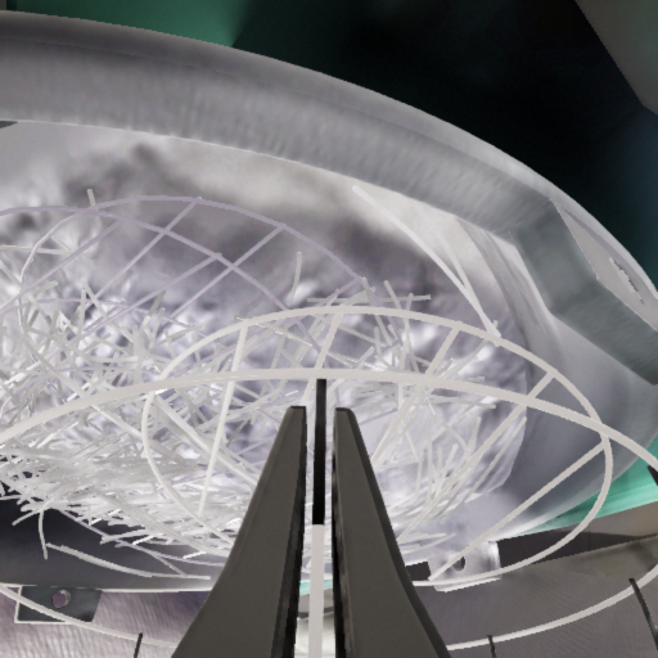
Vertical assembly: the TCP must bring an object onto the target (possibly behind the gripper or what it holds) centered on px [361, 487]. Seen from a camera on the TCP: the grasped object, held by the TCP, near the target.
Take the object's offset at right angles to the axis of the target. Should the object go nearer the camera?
Yes
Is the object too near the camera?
No
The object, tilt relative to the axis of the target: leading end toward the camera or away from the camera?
toward
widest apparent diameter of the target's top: 474 px
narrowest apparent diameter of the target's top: 271 px
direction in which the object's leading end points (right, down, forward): [0.01, -0.71, 0.71]
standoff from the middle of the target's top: 33.0 mm
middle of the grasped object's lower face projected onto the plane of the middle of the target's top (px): [325, 498]
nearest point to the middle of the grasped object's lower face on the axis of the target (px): [354, 568]
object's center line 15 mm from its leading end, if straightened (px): [306, 619]
